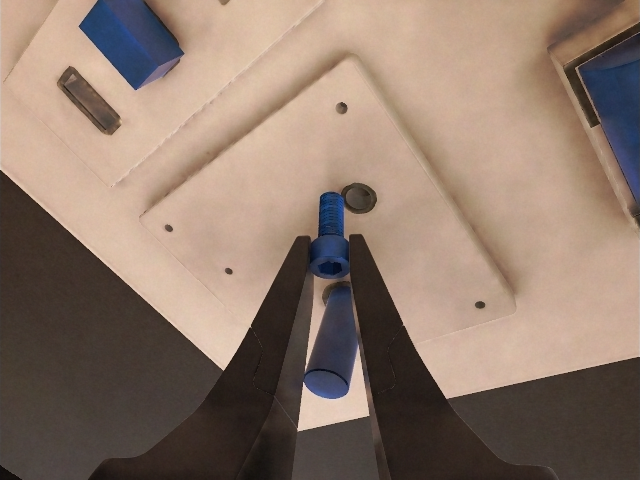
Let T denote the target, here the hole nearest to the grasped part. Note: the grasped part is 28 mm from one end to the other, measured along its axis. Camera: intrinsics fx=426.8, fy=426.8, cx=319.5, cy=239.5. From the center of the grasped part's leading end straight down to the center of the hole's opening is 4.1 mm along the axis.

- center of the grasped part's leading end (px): [331, 199]
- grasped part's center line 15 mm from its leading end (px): [331, 234]
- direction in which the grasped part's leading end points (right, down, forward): [0.03, -0.79, 0.61]
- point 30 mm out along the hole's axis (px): [341, 250]
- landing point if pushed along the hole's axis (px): [334, 193]
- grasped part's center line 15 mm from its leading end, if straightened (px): [321, 223]

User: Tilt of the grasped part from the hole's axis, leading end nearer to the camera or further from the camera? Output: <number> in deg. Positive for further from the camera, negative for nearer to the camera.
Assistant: -13

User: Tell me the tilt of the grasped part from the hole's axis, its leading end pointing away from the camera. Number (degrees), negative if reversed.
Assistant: -13
